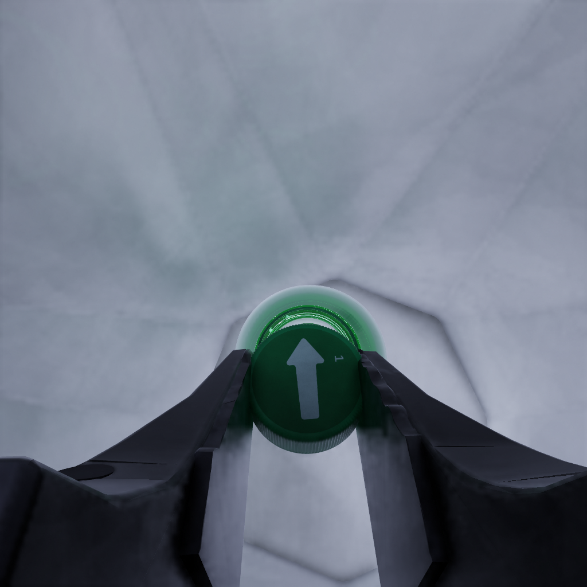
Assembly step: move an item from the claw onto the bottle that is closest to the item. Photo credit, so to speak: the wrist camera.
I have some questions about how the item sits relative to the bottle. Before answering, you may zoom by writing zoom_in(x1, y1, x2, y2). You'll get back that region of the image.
zoom_in(120, 250, 400, 530)
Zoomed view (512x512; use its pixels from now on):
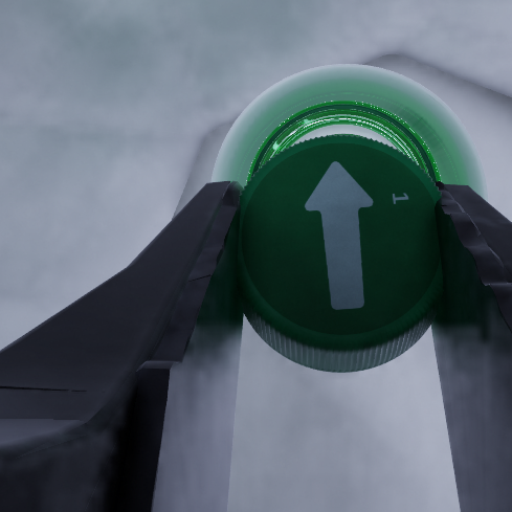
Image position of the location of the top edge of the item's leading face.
[339, 165]
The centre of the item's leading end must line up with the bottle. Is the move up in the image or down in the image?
Up
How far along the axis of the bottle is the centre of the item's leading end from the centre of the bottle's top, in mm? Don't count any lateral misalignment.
Unclear when looking along the axis: about 0 to 12 mm. A side view would help.
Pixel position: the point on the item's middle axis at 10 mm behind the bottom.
[341, 241]
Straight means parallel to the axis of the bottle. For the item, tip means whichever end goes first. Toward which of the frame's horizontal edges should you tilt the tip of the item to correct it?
Toward the top edge
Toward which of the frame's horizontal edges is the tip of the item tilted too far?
Toward the bottom edge
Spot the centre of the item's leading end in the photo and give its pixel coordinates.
[340, 264]
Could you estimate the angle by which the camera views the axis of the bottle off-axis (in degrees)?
1
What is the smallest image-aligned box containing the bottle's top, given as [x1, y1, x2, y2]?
[259, 114, 425, 281]
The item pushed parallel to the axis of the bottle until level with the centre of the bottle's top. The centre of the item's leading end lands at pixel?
[340, 262]
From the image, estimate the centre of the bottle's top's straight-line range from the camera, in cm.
15.4 cm
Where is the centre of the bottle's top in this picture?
[342, 196]
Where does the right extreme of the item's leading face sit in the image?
[447, 265]
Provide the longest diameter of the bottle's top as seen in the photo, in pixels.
168
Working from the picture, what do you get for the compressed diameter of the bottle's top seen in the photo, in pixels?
164
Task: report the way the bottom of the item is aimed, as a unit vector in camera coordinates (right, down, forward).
[0.00, 0.47, 0.88]
